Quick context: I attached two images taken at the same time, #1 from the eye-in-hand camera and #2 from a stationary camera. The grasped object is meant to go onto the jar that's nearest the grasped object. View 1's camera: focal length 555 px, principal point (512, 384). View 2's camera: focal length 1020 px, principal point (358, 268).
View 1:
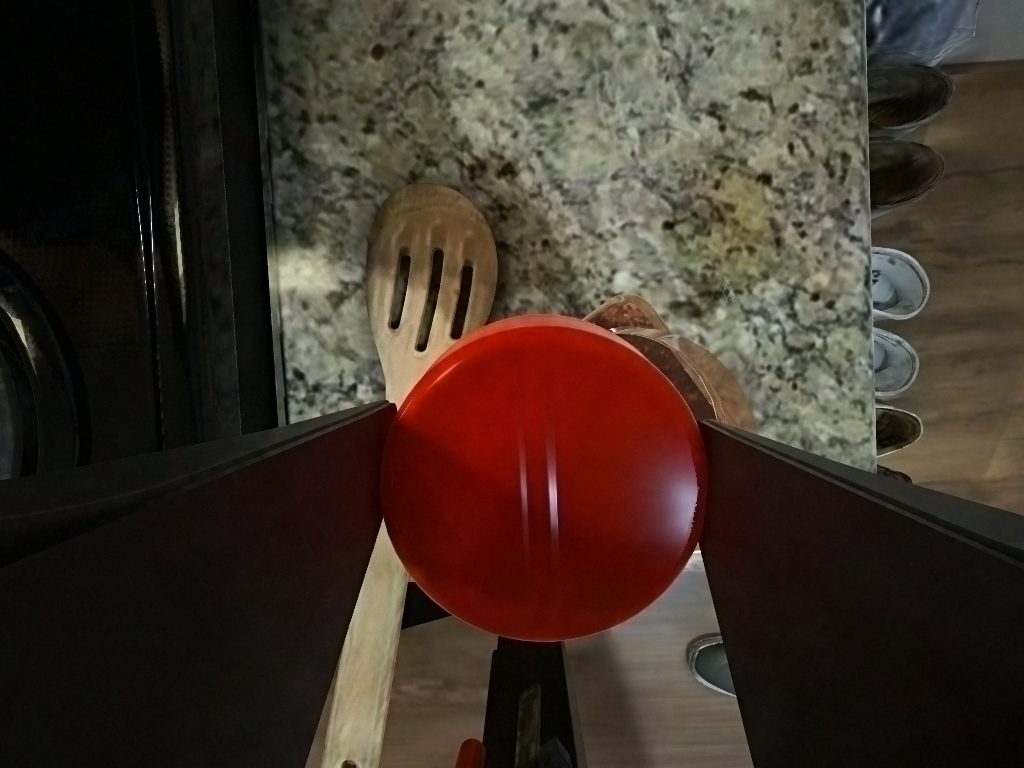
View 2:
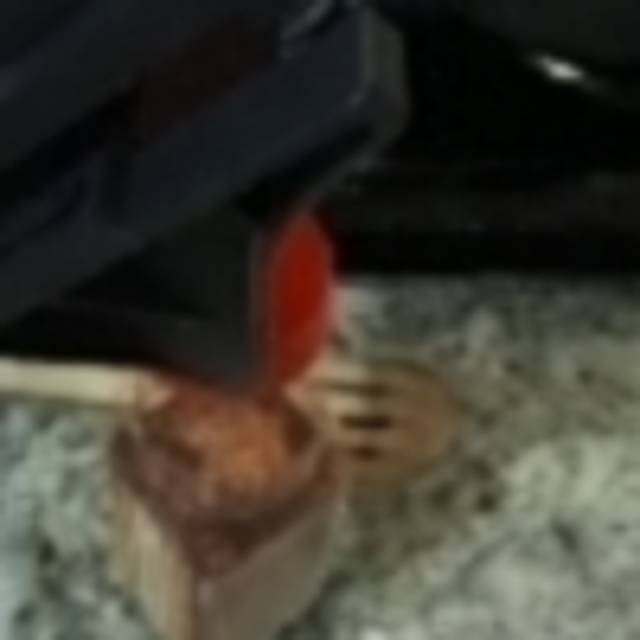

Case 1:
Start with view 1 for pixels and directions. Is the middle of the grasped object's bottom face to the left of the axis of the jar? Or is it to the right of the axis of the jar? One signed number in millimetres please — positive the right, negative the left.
-20.9
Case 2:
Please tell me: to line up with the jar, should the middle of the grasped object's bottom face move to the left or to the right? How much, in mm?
20.9 mm right
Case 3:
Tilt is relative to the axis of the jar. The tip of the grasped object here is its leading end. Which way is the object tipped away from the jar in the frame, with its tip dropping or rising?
rising
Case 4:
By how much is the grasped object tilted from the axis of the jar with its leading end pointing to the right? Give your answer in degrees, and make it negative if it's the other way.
0
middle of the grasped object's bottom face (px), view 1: (540, 454)
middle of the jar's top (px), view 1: (638, 449)
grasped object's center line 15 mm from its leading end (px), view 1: (542, 480)
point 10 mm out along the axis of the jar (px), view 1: (648, 457)
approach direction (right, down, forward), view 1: [0.03, -0.04, 1.00]
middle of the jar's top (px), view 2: (232, 389)
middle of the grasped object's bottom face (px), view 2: (231, 313)
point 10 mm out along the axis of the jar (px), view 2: (233, 369)
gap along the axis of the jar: 4.8 mm
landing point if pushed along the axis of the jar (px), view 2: (230, 323)
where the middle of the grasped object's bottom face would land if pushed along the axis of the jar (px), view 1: (539, 451)
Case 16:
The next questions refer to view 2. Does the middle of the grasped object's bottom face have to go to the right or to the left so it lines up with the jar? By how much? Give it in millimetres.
1.5 mm right
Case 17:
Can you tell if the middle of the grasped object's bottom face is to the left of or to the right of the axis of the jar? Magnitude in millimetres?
1.5 mm left
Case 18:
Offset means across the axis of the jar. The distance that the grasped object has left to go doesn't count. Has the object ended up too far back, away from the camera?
Yes
